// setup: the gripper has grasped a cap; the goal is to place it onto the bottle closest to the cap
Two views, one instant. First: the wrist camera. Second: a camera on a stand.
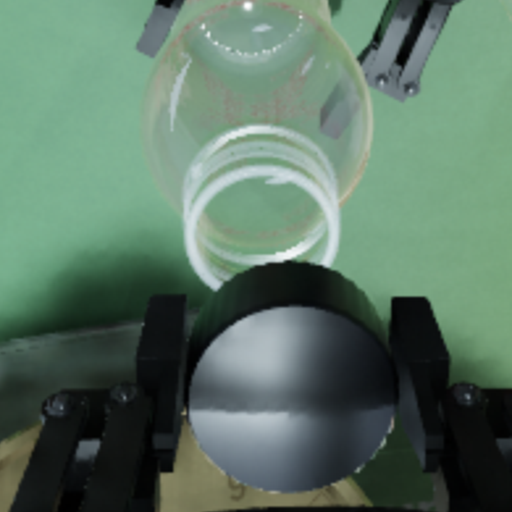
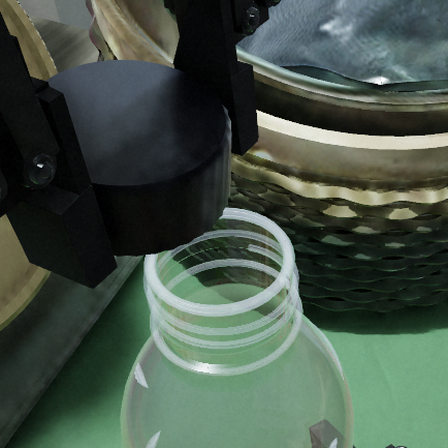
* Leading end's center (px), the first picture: (287, 352)
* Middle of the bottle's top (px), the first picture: (262, 238)
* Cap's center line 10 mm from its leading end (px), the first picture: (290, 379)
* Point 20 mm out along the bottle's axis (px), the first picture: (265, 289)
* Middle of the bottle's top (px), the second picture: (220, 255)
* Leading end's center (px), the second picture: (133, 185)
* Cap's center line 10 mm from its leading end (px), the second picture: (129, 148)
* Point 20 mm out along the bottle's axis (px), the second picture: (211, 187)
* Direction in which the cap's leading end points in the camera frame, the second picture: [-0.17, 0.64, 0.75]
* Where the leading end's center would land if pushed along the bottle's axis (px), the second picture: (145, 241)
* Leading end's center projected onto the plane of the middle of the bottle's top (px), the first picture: (283, 306)

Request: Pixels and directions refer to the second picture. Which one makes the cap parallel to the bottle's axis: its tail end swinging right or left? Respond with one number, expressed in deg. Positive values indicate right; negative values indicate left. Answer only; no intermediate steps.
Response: -5

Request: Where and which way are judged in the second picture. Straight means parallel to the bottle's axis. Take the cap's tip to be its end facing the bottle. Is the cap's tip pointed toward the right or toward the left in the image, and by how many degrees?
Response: Toward the left, 5°

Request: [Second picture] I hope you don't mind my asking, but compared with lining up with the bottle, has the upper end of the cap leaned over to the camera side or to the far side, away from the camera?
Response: Camera side

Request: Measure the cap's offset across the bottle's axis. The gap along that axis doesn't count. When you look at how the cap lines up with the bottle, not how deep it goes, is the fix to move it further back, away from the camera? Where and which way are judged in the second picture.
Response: No

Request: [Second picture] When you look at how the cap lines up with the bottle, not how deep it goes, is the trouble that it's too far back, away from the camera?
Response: Yes

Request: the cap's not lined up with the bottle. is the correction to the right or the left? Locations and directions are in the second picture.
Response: to the right

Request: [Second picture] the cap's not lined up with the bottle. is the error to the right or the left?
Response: to the left

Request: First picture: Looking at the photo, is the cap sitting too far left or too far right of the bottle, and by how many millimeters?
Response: Too far right, 3.6 mm

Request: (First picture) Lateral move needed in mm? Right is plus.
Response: -3.6 mm
